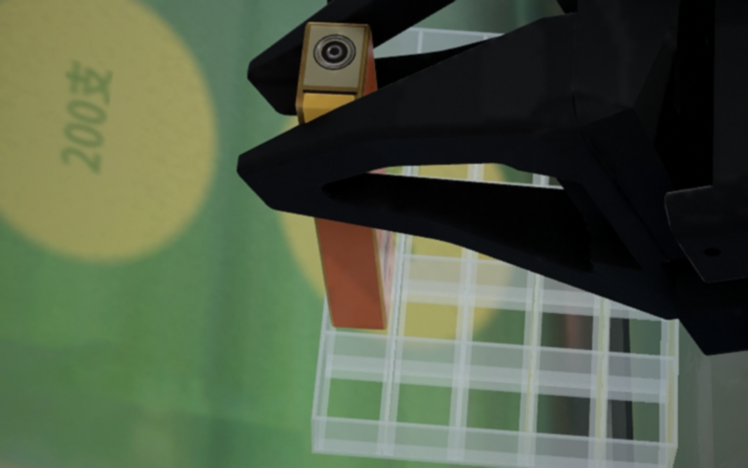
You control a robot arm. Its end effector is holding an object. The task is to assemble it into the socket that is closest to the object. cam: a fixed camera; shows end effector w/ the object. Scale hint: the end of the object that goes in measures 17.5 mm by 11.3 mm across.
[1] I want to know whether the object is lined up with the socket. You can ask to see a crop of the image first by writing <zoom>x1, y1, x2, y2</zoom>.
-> <zoom>270, 200, 480, 410</zoom>
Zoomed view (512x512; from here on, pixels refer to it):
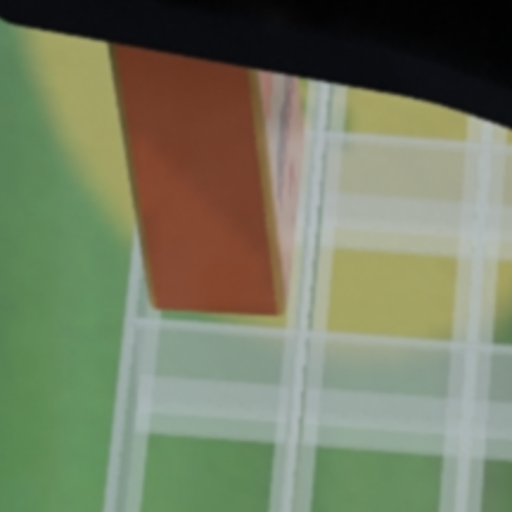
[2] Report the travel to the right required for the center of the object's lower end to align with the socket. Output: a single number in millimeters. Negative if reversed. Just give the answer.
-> 0
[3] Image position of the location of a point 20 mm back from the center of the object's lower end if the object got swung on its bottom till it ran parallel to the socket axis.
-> [230, 85]
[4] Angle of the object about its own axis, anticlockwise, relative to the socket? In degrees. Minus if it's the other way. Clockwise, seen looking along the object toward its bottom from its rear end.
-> -2
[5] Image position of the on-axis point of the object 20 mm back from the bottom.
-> [211, 101]
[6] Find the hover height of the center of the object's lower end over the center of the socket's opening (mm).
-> 1 mm
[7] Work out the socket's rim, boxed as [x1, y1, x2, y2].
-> [139, 128, 312, 325]
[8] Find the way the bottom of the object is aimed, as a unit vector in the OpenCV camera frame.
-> [0.06, 0.49, 0.87]
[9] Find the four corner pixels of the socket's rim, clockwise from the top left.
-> [156, 128], [312, 138], [299, 325], [139, 315]
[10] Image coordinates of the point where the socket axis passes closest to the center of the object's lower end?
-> [227, 216]
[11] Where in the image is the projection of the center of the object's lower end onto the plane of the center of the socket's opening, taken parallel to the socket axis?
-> [227, 231]
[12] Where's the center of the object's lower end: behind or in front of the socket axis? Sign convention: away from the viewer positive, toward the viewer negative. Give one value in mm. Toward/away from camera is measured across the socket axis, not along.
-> -1
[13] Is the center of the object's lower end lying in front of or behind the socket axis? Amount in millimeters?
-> In front, 1 mm
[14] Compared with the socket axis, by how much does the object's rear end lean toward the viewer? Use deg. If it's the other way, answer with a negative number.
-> +4
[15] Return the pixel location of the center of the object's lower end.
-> [227, 221]
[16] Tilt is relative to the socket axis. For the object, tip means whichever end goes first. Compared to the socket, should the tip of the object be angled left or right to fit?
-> Left.
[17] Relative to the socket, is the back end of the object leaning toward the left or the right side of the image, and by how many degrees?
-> Toward the left side, 4 degrees
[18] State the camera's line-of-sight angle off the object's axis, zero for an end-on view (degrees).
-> 29°
